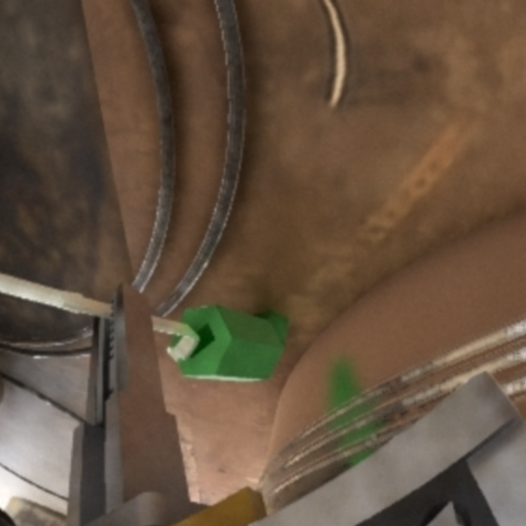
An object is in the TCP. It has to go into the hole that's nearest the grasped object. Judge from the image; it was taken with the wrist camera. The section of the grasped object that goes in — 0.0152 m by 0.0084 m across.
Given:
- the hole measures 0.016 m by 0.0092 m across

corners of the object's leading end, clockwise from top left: (191, 328), (201, 339), (187, 360), (177, 349)

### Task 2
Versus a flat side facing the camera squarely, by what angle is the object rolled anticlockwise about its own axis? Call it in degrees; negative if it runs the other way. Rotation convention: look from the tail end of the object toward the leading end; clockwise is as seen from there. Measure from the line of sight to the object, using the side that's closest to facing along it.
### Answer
-28
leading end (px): (189, 344)
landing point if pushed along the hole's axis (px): (192, 345)
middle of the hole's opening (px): (199, 341)

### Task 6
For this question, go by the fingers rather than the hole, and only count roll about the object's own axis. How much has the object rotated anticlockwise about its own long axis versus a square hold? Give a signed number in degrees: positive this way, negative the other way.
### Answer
16

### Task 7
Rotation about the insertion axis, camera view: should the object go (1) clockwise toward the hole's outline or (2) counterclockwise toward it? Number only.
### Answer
1

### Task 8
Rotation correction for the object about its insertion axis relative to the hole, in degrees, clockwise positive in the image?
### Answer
+20

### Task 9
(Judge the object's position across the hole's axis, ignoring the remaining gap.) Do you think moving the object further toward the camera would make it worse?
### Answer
No

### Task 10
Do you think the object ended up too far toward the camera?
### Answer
No

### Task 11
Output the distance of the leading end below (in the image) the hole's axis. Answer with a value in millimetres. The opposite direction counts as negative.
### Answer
2
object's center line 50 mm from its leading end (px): (99, 325)
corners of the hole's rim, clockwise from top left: (183, 342), (207, 322), (215, 339), (190, 359)
